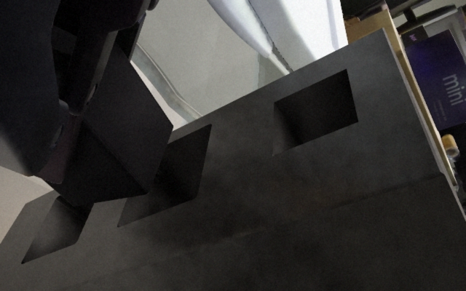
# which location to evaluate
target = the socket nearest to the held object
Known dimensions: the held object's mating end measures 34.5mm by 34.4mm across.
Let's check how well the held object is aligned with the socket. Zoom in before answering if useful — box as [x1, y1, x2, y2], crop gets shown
[30, 0, 300, 270]
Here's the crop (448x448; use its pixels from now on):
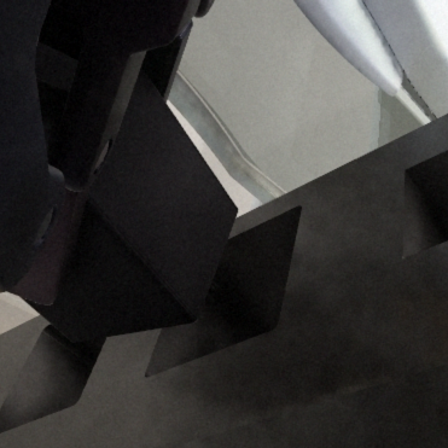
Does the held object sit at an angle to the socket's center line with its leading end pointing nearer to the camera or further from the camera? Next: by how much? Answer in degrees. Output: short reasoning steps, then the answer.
Leading end at [159, 275]
20 mm back along its center line: [104, 213]
If it were straight, that would be at [92, 217]
The difference has a component of 4.0 px nearer to the camera
At about 1.39 px/mm, that's 4.0 / 1.39 = 2.9 mm
Its rear end leans asin(2.9 / 20) = 8° that way, so its leading end points further from the camera
So: 8 degrees further
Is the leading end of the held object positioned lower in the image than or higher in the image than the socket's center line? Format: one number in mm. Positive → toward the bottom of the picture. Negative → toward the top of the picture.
7.6
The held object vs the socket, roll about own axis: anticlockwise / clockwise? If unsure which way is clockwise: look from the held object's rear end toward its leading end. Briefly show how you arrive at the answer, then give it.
Across its leading end, its midline runs from [132, 335] to [183, 223]
Matched to the socket, that would run from [137, 334] to [178, 224]
So it's rolled about 4° clockwise
So: clockwise
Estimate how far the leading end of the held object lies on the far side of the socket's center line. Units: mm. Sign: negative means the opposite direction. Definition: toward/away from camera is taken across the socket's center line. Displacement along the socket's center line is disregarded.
8.8
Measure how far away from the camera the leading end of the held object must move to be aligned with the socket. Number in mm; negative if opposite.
-8.8
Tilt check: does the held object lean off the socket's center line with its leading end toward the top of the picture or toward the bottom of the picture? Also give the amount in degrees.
7 degrees down
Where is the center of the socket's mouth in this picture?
[225, 288]
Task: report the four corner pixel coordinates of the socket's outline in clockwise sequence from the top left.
[187, 258], [302, 203], [277, 328], [142, 379]
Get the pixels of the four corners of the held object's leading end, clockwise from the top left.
[129, 236], [241, 209], [199, 325], [72, 345]
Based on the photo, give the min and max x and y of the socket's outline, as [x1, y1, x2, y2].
[142, 203, 302, 379]
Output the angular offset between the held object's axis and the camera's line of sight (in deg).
58
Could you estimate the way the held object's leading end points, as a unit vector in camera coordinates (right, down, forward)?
[0.40, 0.68, 0.62]
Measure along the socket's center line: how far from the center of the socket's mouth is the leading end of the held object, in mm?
9.9 mm
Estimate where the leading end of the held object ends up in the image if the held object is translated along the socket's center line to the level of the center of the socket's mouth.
[189, 301]
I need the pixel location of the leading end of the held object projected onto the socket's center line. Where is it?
[195, 260]
